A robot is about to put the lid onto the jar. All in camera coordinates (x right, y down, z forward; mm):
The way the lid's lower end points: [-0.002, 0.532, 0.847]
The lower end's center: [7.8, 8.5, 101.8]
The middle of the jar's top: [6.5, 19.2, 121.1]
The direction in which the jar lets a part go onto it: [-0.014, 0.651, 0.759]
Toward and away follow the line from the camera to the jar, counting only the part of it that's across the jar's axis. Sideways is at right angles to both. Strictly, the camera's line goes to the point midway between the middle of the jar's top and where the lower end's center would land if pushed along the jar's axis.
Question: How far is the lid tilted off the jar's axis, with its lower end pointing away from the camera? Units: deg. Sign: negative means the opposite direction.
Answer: 9

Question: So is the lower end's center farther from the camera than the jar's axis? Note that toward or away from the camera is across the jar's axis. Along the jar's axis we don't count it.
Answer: no

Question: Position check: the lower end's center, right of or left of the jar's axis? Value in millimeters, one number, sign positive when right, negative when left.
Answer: 1.5
